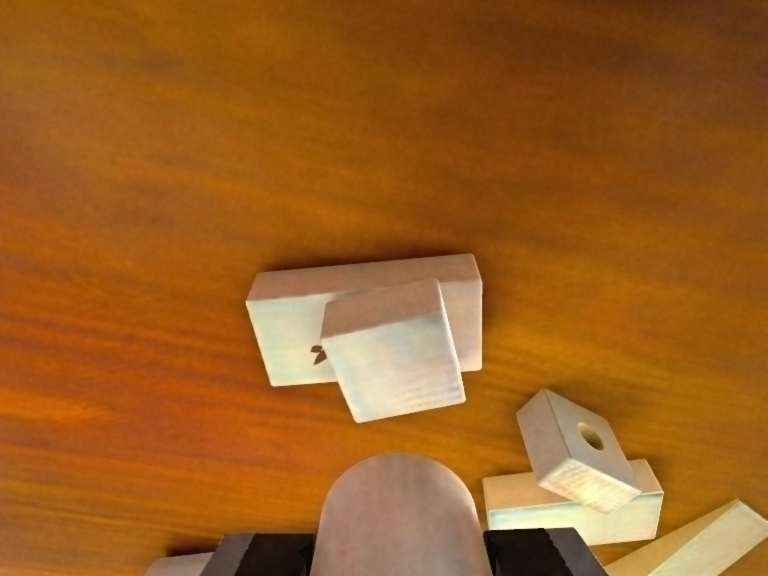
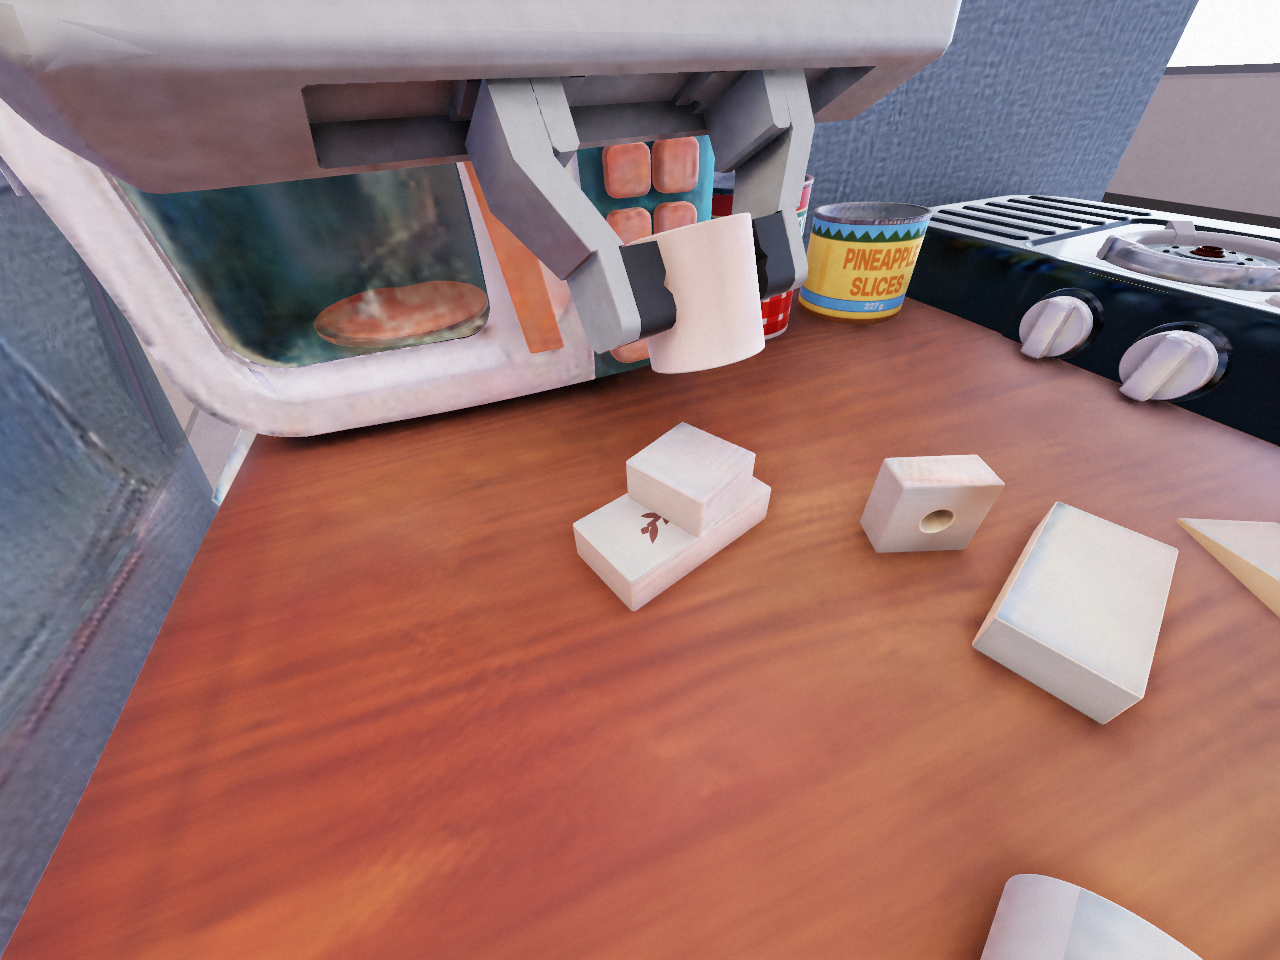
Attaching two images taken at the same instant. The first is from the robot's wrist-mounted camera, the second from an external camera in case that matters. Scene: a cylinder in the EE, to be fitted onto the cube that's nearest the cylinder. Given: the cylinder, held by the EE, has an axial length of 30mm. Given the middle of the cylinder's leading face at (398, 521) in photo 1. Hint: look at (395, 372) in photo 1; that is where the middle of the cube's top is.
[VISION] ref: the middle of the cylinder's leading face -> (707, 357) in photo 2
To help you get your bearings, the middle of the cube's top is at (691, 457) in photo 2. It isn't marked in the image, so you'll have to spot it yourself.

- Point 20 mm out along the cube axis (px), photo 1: (398, 438)
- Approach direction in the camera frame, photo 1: [0.00, -0.54, 0.84]
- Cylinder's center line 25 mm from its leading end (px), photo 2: (690, 251)
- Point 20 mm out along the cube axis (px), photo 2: (693, 401)
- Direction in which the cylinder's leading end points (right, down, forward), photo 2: [0.22, 0.89, 0.40]
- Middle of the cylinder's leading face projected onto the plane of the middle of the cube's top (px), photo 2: (699, 465)
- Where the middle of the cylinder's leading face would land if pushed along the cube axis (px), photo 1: (394, 386)
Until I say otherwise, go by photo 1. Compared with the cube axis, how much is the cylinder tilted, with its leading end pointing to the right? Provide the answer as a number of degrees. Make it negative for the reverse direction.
0
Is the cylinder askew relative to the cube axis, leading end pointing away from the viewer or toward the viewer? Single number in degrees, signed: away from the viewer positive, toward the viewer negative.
19
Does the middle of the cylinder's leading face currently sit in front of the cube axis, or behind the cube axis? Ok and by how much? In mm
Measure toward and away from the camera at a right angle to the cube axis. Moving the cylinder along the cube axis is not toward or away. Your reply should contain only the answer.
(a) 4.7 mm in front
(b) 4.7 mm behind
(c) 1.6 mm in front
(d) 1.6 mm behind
b
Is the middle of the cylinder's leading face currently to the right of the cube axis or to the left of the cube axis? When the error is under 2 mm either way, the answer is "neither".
neither
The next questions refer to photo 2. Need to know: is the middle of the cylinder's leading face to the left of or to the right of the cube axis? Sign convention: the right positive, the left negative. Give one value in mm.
2.9
